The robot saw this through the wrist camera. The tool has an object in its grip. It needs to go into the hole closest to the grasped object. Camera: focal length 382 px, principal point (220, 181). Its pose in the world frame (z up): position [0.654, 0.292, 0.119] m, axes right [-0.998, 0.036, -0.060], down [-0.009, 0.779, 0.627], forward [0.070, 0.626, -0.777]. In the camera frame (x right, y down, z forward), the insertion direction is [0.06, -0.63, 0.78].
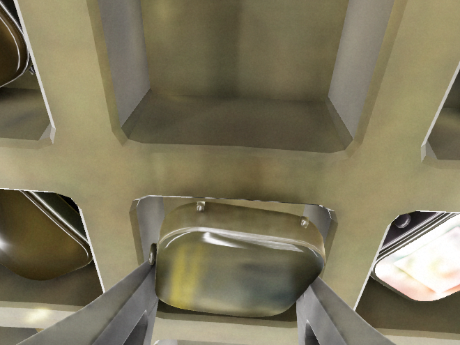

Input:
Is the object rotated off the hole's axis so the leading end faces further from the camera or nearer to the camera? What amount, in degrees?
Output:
nearer, 13 degrees

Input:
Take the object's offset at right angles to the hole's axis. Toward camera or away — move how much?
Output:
22 mm away from the camera.

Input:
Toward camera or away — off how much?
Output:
22 mm toward the camera.

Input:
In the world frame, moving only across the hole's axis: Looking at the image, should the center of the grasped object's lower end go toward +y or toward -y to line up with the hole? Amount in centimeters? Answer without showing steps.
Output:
+y, 2.2 cm

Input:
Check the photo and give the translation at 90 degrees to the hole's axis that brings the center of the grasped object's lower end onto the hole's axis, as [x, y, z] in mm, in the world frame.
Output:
[1.8, 21.8, 0.0]

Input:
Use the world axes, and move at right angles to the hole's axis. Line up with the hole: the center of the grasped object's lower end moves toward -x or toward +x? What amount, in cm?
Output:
+x, 0.2 cm

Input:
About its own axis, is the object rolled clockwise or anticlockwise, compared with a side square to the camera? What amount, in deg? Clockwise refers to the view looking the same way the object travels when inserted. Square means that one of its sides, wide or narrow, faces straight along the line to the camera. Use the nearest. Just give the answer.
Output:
clockwise, 10 degrees

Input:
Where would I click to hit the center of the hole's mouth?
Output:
(229, 271)

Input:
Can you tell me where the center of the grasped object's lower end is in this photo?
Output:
(233, 245)

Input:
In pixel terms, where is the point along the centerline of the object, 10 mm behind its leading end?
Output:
(231, 278)

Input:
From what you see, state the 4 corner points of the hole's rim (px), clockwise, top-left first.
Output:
(126, 193), (343, 206), (305, 328), (148, 318)

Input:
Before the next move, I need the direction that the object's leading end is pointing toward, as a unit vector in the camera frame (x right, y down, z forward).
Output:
[0.06, -0.79, 0.61]

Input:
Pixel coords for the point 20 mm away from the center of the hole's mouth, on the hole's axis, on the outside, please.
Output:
(226, 325)

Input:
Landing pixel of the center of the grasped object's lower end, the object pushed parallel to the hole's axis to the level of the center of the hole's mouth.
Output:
(233, 225)

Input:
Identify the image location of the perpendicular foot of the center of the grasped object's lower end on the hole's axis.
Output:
(228, 291)

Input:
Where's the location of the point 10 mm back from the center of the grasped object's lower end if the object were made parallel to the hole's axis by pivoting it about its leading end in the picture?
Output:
(231, 273)
